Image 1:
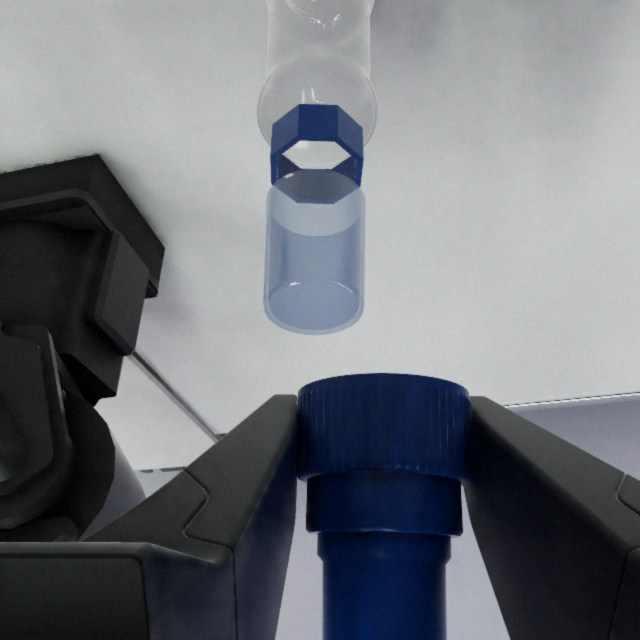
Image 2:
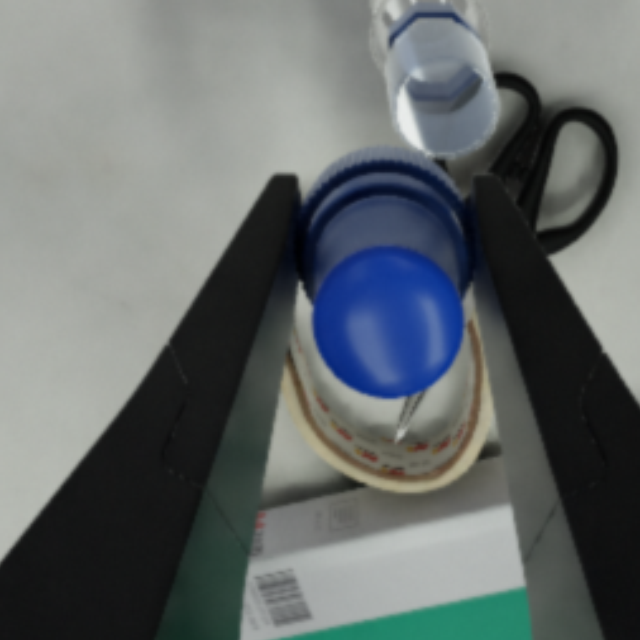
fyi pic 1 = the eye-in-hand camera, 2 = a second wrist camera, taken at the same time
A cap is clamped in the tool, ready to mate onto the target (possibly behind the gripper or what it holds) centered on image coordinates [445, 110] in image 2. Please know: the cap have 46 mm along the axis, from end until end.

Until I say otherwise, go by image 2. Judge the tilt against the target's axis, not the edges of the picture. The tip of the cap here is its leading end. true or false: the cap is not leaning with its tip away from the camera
false
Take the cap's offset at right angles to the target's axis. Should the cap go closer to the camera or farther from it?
Closer
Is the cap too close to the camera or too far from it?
Too far
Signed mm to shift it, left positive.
-12.7 mm
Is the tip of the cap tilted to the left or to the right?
The tip is tilted to the left.
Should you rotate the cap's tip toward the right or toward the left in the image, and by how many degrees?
Toward the right, 1.8°
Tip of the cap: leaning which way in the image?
Left
